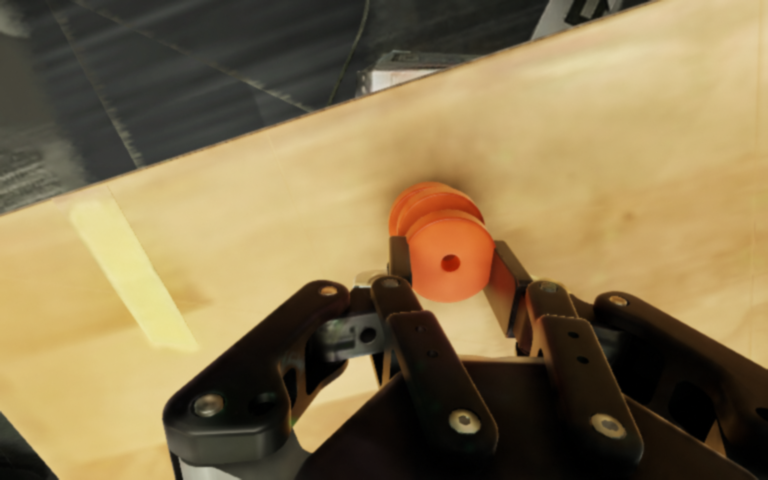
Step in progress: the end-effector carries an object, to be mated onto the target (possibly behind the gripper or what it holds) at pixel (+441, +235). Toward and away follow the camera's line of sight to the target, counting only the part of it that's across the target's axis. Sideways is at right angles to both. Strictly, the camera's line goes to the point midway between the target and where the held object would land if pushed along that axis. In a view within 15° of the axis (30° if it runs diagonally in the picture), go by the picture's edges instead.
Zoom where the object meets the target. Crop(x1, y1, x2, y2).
crop(350, 170, 560, 380)
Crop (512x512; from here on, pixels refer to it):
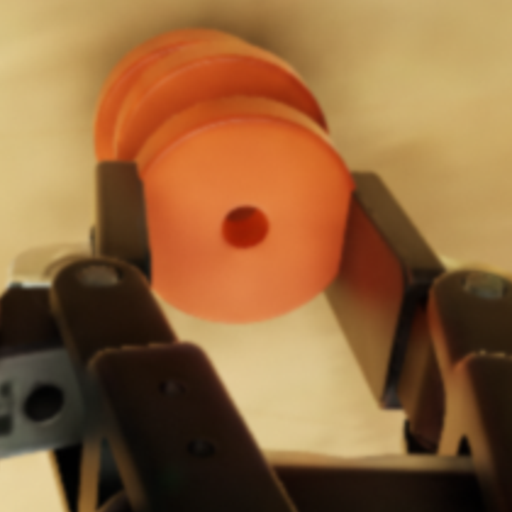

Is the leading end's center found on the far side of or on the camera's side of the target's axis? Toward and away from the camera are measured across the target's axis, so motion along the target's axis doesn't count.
far side

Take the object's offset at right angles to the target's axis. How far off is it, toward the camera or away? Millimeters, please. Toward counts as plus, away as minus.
-5 mm

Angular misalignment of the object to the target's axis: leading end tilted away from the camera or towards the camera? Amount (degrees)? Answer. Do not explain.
0.5 deg towards
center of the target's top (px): (223, 159)
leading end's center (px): (234, 198)
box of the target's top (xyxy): [117, 55, 331, 256]
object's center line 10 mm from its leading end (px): (243, 225)
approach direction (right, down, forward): [-0.01, -0.38, 0.92]
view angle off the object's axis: 26.0 deg
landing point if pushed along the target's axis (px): (229, 183)
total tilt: 0.7 deg
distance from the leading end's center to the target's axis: 5 mm
